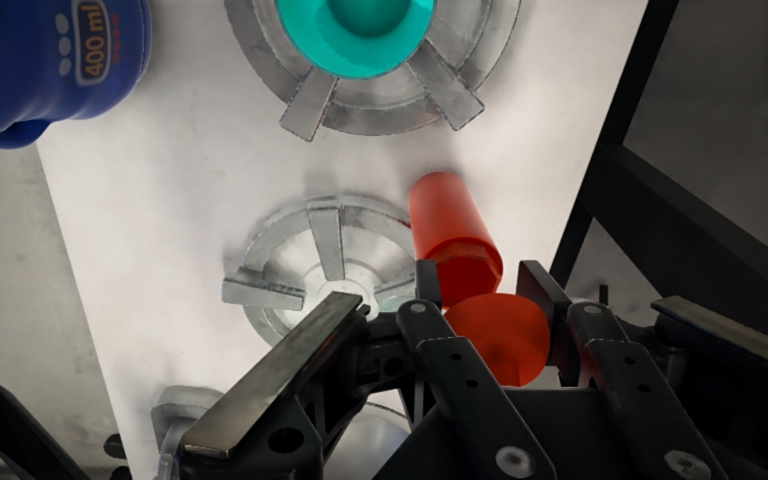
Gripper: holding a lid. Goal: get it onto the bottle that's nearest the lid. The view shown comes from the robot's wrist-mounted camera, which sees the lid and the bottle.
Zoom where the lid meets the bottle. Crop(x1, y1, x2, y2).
crop(350, 190, 610, 450)
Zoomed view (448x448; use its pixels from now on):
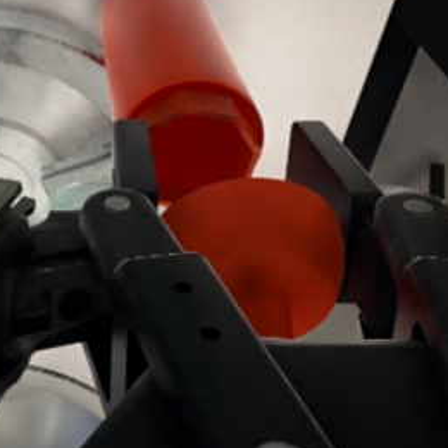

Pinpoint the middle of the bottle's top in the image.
(194, 162)

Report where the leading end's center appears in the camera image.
(240, 245)

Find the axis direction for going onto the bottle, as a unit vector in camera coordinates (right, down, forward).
[0.04, -0.50, 0.86]

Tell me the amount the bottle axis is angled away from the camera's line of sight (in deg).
36.5

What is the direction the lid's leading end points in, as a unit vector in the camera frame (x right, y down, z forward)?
[0.01, -0.61, 0.79]

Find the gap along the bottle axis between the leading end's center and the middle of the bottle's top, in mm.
34.6

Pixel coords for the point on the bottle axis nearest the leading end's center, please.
(215, 270)

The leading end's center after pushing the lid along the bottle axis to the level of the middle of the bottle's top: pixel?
(214, 139)

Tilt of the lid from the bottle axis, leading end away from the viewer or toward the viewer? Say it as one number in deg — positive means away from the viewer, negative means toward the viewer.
-7.5

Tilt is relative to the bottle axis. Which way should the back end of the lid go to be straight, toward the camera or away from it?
Toward the camera, by 7.5°.

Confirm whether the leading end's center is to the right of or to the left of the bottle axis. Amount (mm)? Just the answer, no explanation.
5.4 mm right

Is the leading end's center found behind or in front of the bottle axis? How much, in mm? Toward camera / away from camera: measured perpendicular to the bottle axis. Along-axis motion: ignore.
5.1 mm in front

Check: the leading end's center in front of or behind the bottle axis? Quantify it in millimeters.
5.1 mm in front

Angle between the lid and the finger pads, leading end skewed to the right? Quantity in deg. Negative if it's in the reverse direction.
-0.5

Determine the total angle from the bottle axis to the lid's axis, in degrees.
7.6
